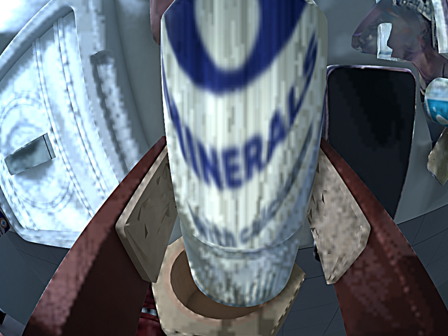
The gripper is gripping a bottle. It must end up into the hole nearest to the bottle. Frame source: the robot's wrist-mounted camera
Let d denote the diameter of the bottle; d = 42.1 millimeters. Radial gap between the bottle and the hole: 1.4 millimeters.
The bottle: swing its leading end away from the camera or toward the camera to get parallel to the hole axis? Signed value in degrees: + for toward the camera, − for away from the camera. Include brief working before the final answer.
If it were straight, the bottle would be seen about 38° from end-on
It's seen about 37° from end-on
Its tail end leans 38 - 37 = 1° toward the camera, so its leading end points away from the camera
=> 1

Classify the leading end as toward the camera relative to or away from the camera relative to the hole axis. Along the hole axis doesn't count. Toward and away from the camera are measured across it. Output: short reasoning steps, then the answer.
Leading end at [241, 266], hole at [223, 271]
Gap along the axis ≈ 0.4 mm
Pushed straight in, it lands at [241, 266]
Its miss has a component of 5.2 px away from the camera
Scale that way ≈ 1.8 px/mm
Offset = 5.2 / 1.8 = 2.9 mm
=> away

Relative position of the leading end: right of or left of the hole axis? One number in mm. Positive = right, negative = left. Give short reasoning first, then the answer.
Leading end at [241, 266], hole at [223, 271]
Gap along the axis ≈ 0.4 mm
Pushed straight in, it lands at [241, 266]
Its miss has a component of 17.7 px right
Scale that way ≈ 2.36 px/mm
Offset = 17.7 / 2.36 = 7.5 mm
=> 7.5

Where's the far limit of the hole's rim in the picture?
[224, 236]

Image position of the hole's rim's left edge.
[171, 268]

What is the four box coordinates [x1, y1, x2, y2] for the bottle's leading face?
[192, 233, 289, 308]

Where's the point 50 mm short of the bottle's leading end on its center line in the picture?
[243, 158]

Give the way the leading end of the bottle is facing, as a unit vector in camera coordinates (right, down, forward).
[0.00, 0.92, 0.39]

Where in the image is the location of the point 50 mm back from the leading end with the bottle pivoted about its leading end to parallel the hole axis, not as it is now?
[245, 157]
